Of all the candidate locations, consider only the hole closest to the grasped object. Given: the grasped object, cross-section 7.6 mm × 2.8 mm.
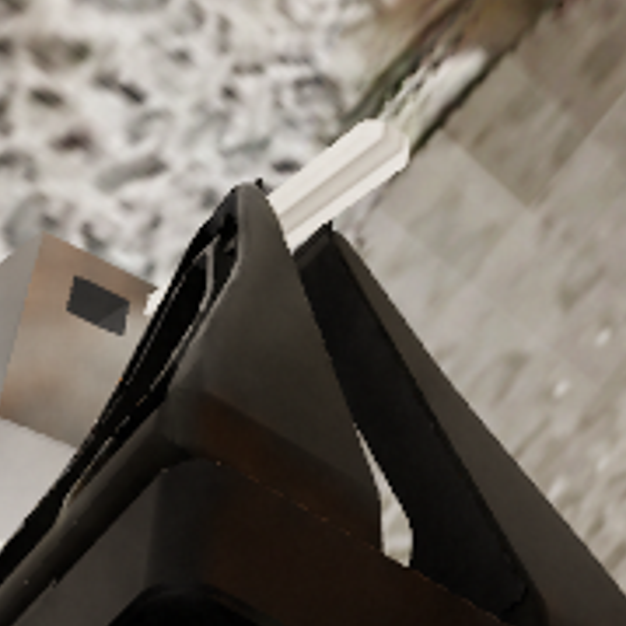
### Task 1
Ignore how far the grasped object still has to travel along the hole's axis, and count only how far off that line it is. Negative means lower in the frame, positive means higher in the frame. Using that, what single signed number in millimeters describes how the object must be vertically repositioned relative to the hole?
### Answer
+6.1 mm
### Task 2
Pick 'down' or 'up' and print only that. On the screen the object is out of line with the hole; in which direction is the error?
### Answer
down
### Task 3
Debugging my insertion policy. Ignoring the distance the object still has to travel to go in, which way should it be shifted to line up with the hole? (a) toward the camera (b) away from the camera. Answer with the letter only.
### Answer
a
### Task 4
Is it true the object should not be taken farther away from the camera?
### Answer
Yes
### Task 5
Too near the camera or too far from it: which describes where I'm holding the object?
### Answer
Too far from it.
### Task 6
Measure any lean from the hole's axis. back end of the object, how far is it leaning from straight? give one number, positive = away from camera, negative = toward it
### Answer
-7°
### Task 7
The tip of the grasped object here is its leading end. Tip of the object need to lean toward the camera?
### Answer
Yes
